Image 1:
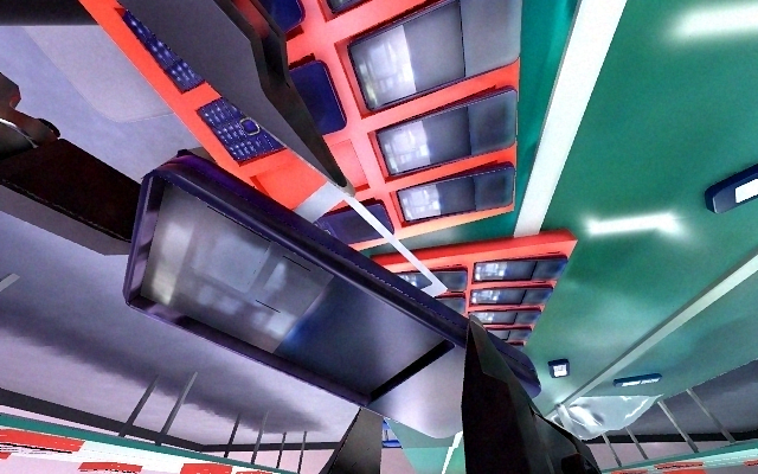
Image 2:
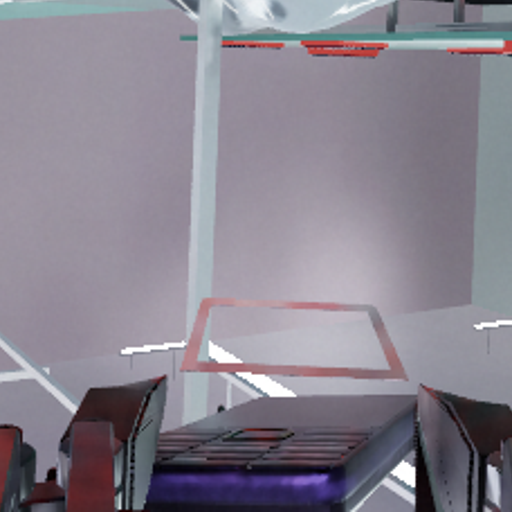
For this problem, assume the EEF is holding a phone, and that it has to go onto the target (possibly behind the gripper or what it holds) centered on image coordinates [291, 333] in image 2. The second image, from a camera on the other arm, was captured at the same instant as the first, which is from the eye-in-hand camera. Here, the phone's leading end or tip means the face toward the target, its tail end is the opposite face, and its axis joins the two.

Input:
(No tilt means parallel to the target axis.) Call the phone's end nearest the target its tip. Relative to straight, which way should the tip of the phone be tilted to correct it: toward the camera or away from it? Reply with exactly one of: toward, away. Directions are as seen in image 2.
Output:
toward
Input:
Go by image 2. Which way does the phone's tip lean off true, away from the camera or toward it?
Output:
Away
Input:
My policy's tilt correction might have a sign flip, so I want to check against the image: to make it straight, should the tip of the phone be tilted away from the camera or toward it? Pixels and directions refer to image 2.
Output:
The tip should be tilted toward the camera.
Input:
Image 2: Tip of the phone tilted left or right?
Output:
Left
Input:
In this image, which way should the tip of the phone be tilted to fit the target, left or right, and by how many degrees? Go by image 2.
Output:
Right, 5 degrees
